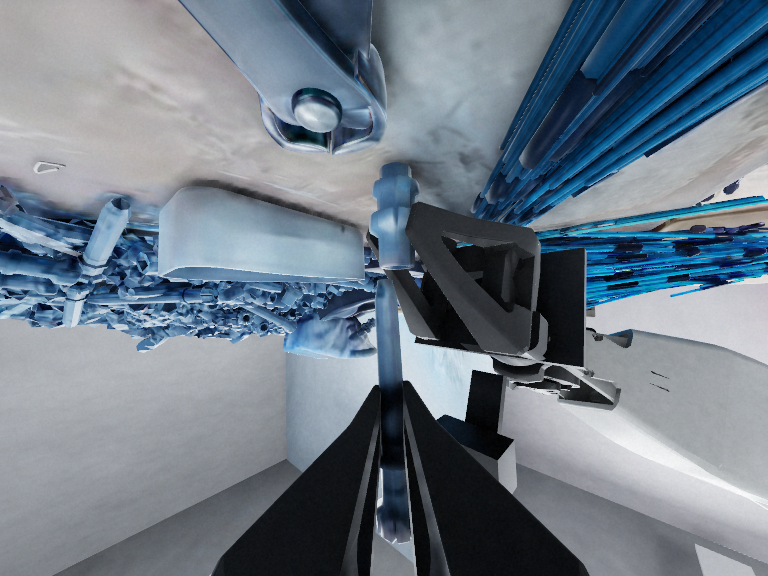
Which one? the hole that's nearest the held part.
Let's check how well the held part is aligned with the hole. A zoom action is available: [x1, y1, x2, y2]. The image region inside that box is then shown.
[310, 230, 450, 370]
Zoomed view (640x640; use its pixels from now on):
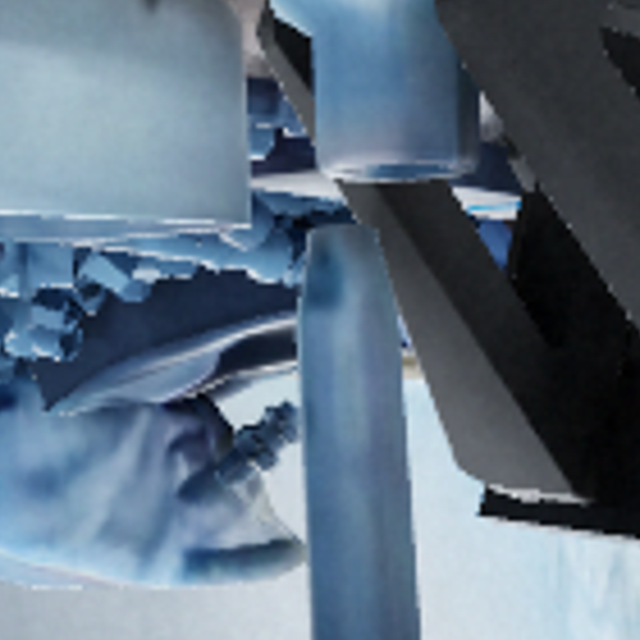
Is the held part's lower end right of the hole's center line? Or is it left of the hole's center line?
Left
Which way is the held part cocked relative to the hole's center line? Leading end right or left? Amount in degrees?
1.9° left
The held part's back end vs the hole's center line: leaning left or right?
Right
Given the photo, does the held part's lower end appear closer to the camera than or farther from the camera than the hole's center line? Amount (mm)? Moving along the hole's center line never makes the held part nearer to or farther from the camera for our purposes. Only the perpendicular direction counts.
Can't tell exactly from this view: probably between 1.0 mm farther and 15.0 mm farther. A closer look or another angle would help.
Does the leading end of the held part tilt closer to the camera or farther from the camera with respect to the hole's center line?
Farther
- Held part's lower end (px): [342, 230]
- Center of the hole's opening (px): [399, 171]
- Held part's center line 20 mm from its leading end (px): [353, 430]
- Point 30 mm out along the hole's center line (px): [409, 496]
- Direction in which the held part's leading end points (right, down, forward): [-0.06, -0.99, 0.16]
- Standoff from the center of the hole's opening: 4.7 mm
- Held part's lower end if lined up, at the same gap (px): [400, 221]
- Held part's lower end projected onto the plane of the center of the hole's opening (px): [340, 184]
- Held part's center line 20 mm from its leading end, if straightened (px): [347, 429]
